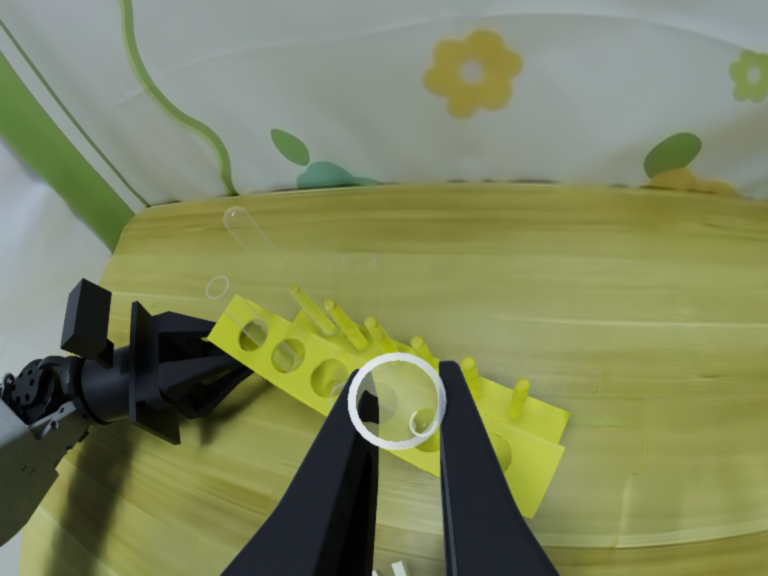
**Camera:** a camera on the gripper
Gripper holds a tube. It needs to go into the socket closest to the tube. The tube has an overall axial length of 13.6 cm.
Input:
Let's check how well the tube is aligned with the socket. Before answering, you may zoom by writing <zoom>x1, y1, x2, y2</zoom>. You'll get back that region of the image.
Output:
<zoom>360, 360, 470, 470</zoom>
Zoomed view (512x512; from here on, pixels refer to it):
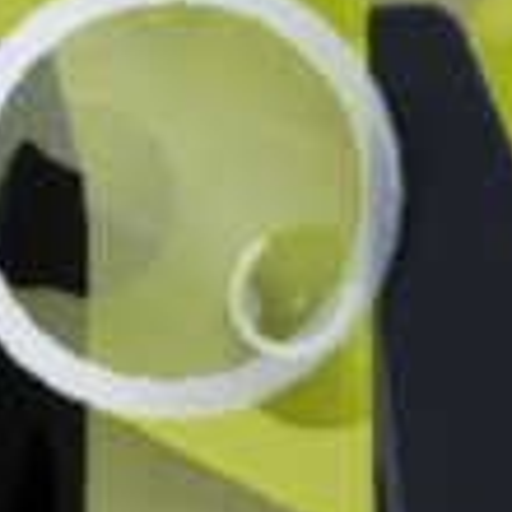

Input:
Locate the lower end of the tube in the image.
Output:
x=297, y=290

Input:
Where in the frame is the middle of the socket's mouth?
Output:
x=327, y=325

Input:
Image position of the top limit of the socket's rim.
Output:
x=323, y=222

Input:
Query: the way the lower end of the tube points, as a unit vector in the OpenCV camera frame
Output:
[0.13, 0.35, 0.93]

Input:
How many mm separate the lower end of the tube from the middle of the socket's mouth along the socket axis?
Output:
Can't tell exactly when looking along the axis: probably 1 to 22 mm. A side view would settle it.

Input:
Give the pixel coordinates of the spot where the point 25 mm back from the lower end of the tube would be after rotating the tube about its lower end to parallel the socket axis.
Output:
x=254, y=237

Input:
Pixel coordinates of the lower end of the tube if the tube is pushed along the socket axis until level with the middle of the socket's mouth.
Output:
x=311, y=307

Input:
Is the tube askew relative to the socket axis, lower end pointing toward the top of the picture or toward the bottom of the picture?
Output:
up

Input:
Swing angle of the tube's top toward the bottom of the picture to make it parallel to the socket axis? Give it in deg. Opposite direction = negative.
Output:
-10.2

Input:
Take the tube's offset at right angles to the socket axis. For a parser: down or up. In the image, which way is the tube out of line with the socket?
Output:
up

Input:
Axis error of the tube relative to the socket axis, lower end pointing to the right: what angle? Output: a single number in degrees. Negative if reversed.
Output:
-6.7
